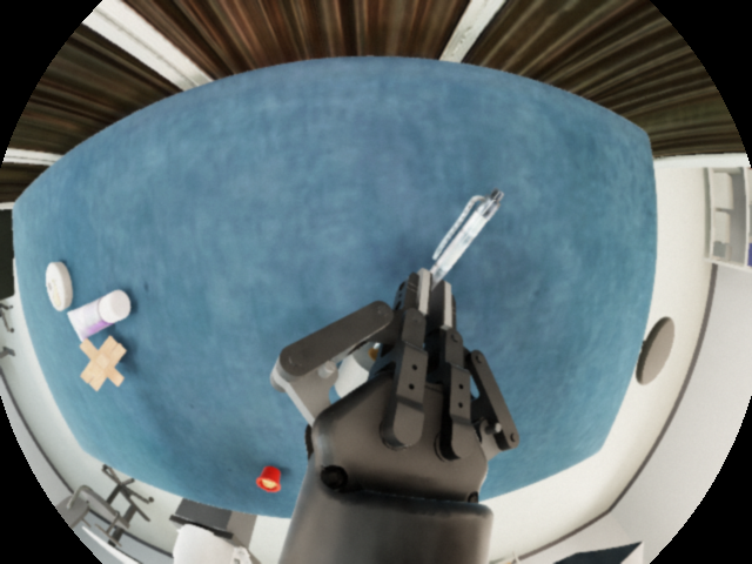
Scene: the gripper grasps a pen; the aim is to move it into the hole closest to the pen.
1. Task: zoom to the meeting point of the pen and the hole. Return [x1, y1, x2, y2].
[300, 300, 420, 420]
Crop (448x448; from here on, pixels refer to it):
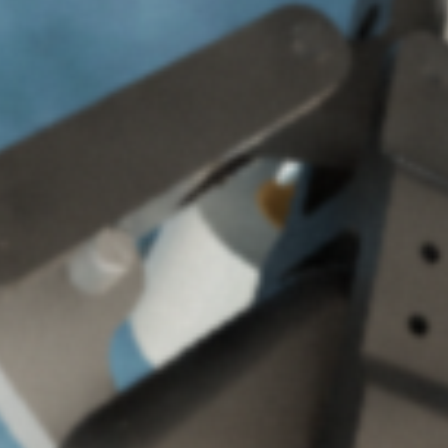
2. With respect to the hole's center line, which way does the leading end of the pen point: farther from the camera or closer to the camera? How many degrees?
Can't tell exactly from this view: probably between 4° closer and 26° farther. I'd look again from closer, or from another side.
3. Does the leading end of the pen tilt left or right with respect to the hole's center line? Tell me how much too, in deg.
Unclear from this view: probably between 21° left and 8° right. I'd look again from closer, or from another side.
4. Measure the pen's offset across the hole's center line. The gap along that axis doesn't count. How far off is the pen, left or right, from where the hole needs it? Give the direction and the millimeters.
5 mm left
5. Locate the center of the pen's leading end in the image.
(283, 180)
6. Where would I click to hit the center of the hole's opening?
(293, 207)
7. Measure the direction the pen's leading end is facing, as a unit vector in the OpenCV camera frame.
[-0.49, 0.72, 0.49]
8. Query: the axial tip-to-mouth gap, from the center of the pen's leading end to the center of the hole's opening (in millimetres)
8
